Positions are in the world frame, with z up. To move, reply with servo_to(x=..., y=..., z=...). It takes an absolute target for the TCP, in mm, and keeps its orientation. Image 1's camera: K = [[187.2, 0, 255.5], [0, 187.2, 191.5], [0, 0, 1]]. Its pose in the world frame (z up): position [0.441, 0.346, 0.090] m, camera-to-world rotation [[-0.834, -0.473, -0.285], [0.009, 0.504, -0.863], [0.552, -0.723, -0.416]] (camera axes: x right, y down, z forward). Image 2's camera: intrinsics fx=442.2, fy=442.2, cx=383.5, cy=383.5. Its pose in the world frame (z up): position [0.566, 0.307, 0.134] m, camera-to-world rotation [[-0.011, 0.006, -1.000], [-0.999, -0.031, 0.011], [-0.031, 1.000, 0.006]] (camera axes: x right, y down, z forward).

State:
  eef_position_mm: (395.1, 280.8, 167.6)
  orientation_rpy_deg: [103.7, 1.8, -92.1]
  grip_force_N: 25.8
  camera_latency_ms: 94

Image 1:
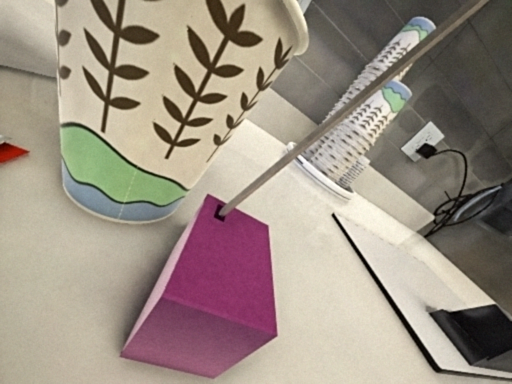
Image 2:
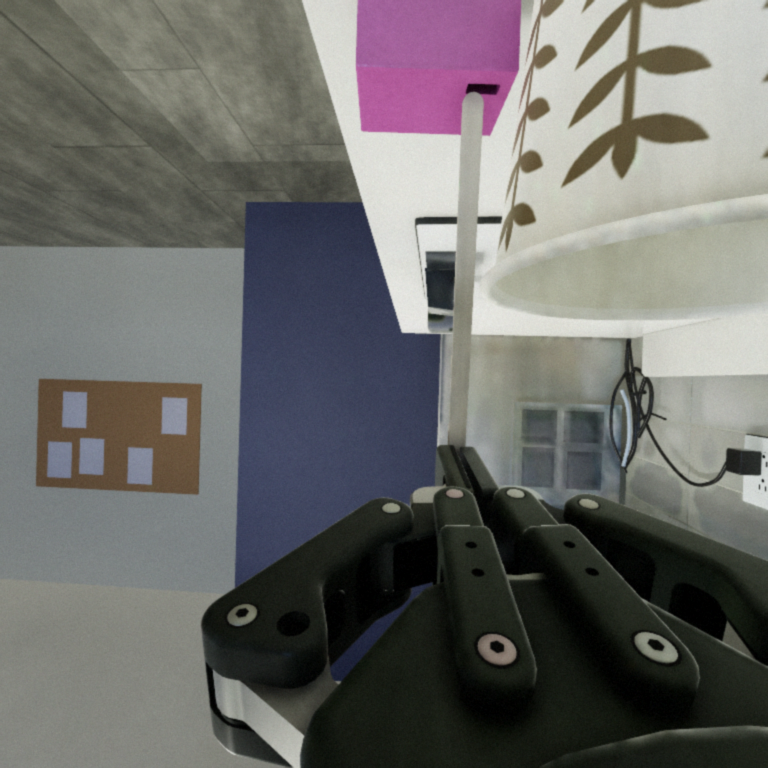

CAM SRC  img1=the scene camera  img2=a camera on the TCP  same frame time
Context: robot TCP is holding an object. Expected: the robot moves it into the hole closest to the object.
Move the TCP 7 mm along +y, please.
servo_to(x=395.1, y=287.8, z=167.6)
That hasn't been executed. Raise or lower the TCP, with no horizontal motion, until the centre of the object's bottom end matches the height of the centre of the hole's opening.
servo_to(x=395.1, y=280.8, z=166.3)
